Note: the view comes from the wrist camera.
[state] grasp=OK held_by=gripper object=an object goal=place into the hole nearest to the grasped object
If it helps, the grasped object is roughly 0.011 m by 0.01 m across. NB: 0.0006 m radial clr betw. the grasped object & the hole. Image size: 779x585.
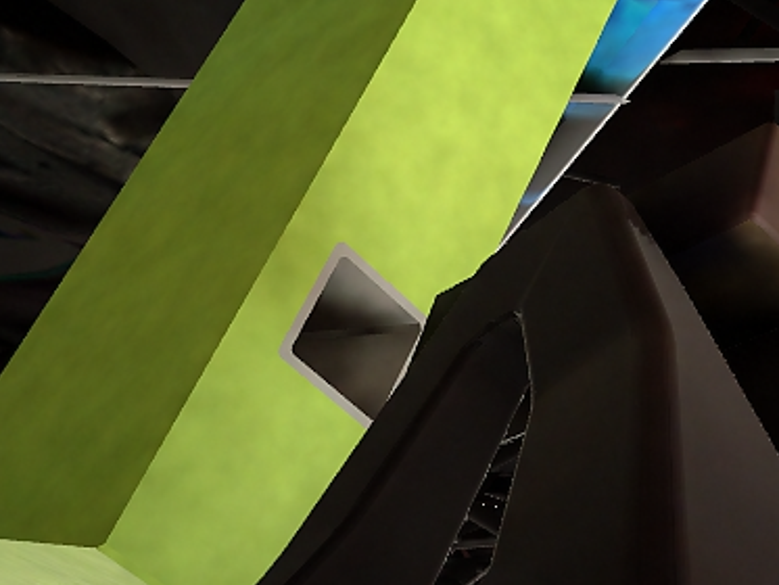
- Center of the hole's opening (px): [359, 338]
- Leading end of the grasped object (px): [462, 370]
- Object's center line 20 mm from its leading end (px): [618, 298]
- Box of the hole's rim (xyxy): [289, 253, 423, 423]
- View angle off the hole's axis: 39°
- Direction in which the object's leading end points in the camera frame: [-0.65, 0.40, 0.65]
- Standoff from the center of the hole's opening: 13.9 mm
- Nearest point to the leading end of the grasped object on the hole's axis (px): [456, 331]
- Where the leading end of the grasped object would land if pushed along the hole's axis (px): [364, 375]
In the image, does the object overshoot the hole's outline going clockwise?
Yes.
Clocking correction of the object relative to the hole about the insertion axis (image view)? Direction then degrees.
CCW 2 deg
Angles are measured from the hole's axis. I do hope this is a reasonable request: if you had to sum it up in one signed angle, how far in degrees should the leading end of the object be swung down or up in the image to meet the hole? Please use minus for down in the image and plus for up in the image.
+15°
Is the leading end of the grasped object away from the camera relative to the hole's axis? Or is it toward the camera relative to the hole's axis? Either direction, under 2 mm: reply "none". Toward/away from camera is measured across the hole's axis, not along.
none
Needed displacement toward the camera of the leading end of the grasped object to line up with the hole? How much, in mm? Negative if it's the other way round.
0.4
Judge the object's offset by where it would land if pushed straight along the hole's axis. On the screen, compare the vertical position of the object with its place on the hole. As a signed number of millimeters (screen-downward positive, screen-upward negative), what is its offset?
+3.5 mm
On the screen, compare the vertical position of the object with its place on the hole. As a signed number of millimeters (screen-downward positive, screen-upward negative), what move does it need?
-3.5 mm
